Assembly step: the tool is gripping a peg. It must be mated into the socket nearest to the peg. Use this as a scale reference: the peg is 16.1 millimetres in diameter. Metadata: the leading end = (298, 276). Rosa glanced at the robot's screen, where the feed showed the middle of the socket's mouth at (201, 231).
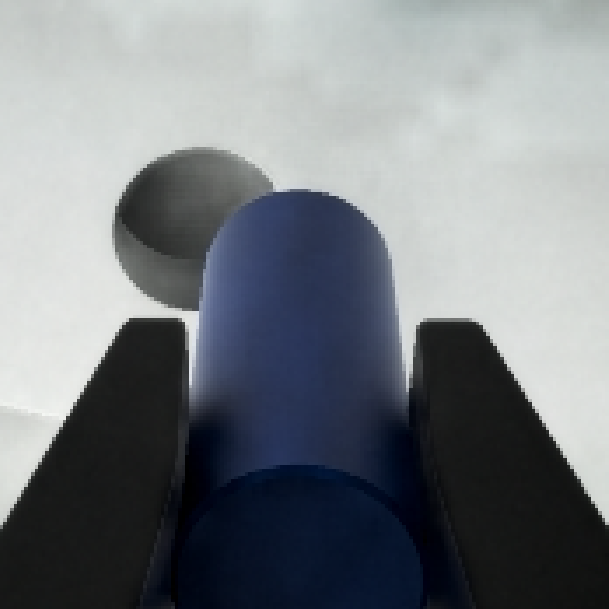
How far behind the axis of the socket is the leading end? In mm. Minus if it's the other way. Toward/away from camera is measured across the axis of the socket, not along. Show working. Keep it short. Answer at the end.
Leading end at (298, 276), socket at (201, 231)
Gap along the axis ≈ 21.6 mm
Pushed straight in, it lands at (273, 190)
Its miss has a component of 23.1 px toward the viewer
Scale that way ≈ 9.67 px/mm
Offset = 23.1 / 9.67 = 2.4 mm
Answer: -2.4
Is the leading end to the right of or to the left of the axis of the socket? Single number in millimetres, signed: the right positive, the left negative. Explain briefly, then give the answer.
Leading end at (298, 276), socket at (201, 231)
Gap along the axis ≈ 21.6 mm
Pushed straight in, it lands at (273, 190)
Its miss has a component of 80.1 px to the right
Scale that way ≈ 10.34 px/mm
Offset = 80.1 / 10.34 = 7.7 mm
Answer: 7.7
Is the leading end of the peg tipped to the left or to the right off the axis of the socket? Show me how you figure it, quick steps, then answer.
Leading end at (298, 276)
30 mm back along its center line: (298, 439)
If it were straight, that would be at (345, 438)
The difference has a component of 45.3 px to the left
At about 14.16 px/mm, that's 45.3 / 14.16 = 3.2 mm
Its tail end leans asin(3.2 / 30) = 6° that way, so its leading end points to the right
Answer: Right
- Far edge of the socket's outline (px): (219, 308)
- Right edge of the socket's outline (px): (285, 211)
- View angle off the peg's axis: 23°
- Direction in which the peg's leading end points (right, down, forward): [0.06, -0.44, 0.90]
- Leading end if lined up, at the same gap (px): (216, 321)
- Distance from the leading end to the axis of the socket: 8.1 mm
